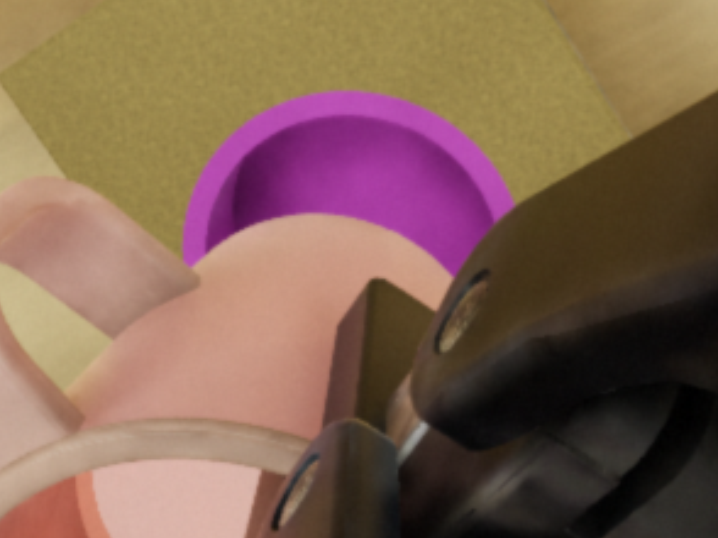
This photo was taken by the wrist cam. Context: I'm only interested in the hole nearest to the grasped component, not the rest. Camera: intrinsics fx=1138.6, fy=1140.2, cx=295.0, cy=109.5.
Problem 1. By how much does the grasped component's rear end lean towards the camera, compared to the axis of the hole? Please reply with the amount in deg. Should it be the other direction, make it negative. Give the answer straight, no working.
-6
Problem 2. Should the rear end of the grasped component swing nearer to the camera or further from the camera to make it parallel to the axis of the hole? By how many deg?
nearer, 6°
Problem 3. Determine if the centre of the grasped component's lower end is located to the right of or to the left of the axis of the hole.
right
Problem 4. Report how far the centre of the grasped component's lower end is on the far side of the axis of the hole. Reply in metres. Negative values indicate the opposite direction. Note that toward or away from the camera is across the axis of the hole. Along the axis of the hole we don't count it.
-0.0056
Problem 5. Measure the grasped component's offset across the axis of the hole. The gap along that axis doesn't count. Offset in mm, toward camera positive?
5.6 mm
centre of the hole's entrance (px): (350, 259)
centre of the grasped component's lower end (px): (327, 357)
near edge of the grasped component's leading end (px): (368, 217)
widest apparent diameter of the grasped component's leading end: 320 px
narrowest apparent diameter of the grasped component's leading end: 276 px
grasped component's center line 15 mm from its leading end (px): (310, 413)
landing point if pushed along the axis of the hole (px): (362, 234)
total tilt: 6°
